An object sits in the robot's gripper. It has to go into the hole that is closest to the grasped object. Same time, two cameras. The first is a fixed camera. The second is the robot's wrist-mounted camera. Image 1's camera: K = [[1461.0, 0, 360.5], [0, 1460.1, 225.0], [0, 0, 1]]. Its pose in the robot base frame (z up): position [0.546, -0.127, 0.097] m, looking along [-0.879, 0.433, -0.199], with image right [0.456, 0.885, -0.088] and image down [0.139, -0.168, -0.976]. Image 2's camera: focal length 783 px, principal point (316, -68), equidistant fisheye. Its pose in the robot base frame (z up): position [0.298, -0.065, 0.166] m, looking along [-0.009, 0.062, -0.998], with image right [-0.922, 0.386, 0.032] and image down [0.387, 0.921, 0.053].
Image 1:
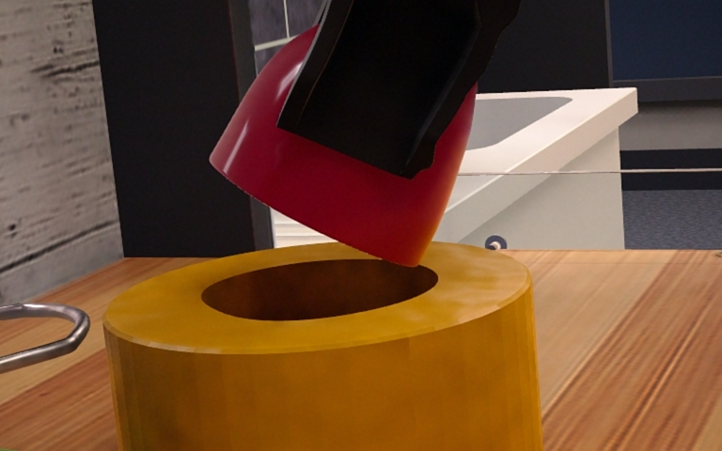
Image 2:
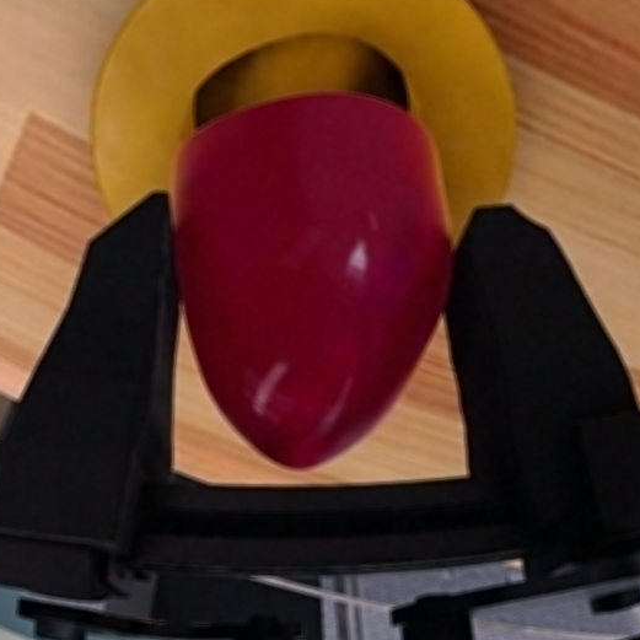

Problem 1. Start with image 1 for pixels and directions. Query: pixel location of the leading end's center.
(311, 212)
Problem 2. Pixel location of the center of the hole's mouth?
(316, 287)
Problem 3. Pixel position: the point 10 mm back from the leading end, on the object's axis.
(336, 162)
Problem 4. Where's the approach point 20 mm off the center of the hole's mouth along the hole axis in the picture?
(306, 177)
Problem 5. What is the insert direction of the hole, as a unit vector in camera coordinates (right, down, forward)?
[0.09, 0.98, 0.20]
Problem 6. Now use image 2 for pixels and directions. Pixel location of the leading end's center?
(307, 178)
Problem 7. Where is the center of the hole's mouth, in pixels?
(304, 148)
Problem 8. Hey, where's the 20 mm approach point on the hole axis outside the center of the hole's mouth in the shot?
(306, 190)
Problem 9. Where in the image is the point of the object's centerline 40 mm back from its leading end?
(320, 416)
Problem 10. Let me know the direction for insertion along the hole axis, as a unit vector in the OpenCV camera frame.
[-0.03, -0.05, 1.00]
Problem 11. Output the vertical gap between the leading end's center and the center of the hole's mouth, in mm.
13.7 mm
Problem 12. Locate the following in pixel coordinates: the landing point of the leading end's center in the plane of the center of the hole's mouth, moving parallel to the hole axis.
(305, 150)
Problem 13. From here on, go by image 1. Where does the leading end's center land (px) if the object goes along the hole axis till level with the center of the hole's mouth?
(318, 286)
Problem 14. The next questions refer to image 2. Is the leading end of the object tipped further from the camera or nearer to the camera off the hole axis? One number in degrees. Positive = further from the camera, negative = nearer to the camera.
-32.0
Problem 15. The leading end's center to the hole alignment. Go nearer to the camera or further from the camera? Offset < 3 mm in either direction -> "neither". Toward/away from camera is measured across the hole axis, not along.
neither
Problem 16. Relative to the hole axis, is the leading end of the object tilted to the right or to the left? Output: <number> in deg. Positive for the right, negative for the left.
0.0
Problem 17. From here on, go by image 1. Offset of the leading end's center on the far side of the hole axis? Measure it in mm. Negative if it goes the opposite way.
0.2
